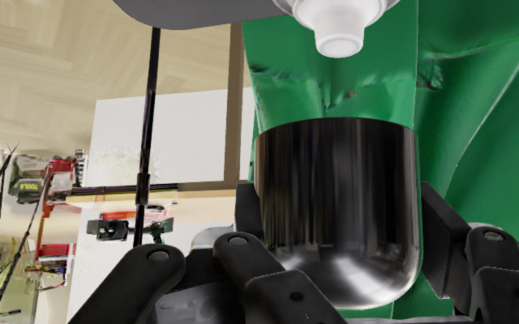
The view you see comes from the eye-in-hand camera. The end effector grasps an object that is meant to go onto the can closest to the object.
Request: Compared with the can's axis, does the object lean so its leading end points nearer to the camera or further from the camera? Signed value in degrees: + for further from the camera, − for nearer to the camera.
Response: -1

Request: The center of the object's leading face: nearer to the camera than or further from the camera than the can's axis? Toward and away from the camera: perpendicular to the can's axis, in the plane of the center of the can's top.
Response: further

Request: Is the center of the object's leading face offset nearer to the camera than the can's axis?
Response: no

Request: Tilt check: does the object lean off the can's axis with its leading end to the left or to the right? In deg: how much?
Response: 0°

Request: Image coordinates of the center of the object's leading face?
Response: [334, 143]

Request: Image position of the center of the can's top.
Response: [339, 48]

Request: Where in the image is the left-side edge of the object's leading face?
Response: [255, 145]

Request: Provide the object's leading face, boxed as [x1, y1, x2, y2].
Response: [254, 116, 418, 163]

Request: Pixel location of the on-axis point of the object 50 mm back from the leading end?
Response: [337, 298]

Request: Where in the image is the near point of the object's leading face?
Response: [333, 116]

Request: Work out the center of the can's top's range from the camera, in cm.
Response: 17.4 cm

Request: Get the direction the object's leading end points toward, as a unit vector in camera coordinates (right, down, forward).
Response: [0.02, -0.97, 0.25]

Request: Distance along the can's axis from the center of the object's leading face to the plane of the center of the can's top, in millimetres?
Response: 31.6 mm

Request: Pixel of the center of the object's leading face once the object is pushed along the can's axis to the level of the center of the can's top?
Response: [333, 57]

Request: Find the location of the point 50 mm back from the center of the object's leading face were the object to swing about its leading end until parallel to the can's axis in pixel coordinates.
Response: [336, 298]
